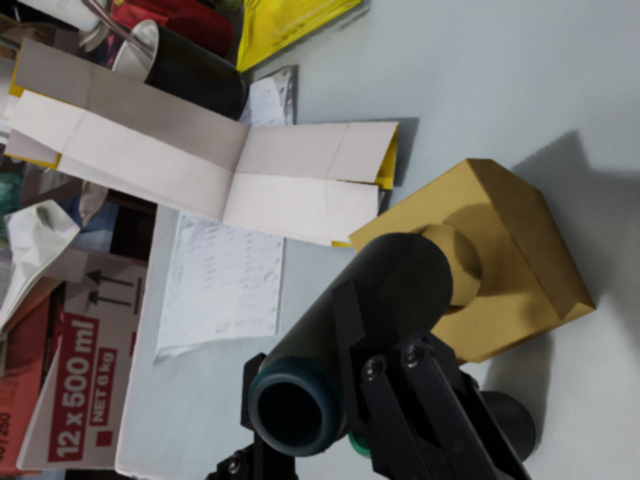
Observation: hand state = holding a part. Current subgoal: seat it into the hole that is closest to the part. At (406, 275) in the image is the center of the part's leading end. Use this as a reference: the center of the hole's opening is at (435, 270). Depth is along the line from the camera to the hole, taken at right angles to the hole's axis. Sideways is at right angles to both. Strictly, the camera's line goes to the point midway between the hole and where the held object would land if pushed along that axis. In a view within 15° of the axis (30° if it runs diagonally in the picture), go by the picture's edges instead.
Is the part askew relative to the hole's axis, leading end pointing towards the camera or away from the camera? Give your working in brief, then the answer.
Leading end at (406, 275)
50 mm back along its center line: (367, 322)
If it were straight, that would be at (342, 300)
The difference has a component of 13.4 px towards the camera
At about 2.73 px/mm, that's 13.4 / 2.73 = 4.9 mm
Its back end leans asin(4.9 / 50) = 6° that way, so its leading end points away from the camera
So: Away

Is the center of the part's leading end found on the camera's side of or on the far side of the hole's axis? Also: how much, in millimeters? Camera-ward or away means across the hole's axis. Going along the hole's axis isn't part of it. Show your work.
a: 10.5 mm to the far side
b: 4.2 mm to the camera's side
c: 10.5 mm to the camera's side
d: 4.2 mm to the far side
Leading end at (406, 275), hole at (435, 270)
Gap along the axis ≈ 38.2 mm
Pushed straight in, it lands at (442, 262)
Its miss has a component of 8.8 px towards the camera
Scale that way ≈ 2.12 px/mm
Offset = 8.8 / 2.12 = 4.2 mm
So: b

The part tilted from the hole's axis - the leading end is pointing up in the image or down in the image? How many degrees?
Up, 10 deg
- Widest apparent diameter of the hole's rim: 94 px
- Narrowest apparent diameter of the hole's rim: 86 px
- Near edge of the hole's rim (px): (477, 253)
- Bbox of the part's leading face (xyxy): [364, 232, 451, 318]
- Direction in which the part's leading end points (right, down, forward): [0.38, -0.23, 0.90]
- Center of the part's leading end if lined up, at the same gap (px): (400, 284)
